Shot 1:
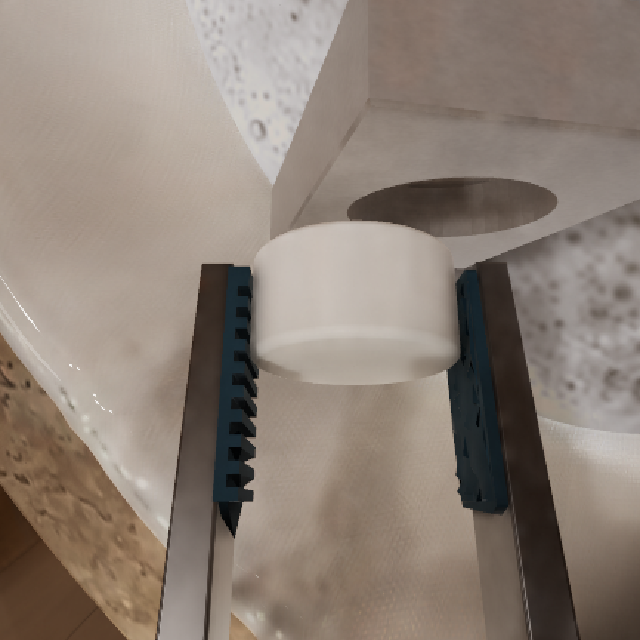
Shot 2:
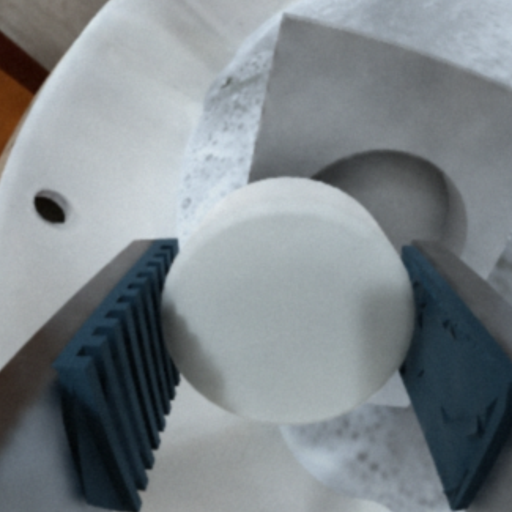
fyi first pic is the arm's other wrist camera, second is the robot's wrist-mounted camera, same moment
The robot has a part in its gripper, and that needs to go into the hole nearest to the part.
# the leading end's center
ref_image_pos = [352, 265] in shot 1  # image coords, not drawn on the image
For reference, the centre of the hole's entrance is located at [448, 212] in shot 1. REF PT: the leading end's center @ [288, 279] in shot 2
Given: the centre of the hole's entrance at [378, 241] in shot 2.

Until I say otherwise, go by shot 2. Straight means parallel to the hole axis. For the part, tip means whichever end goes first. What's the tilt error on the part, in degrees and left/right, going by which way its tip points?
3° left

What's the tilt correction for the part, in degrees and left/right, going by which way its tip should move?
3° right

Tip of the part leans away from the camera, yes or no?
Yes

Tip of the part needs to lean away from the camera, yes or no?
No

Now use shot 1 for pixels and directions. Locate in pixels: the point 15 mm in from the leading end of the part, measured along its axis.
[353, 335]

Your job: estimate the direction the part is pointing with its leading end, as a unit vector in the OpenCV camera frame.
[0.01, -0.90, 0.43]

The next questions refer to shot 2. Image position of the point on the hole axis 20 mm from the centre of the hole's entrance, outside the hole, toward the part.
[398, 297]

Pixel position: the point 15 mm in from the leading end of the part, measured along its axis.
[288, 315]

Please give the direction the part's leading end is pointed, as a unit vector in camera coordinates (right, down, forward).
[0.00, -0.43, 0.90]

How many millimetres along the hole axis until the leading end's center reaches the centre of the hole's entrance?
10.7 mm

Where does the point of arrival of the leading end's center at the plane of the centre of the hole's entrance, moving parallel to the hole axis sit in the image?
[288, 251]

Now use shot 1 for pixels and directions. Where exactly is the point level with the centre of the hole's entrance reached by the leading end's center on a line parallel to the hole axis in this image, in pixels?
[352, 215]

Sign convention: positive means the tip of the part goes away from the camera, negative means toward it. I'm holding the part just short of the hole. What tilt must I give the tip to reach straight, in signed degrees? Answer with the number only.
-13

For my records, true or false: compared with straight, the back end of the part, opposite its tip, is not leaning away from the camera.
True
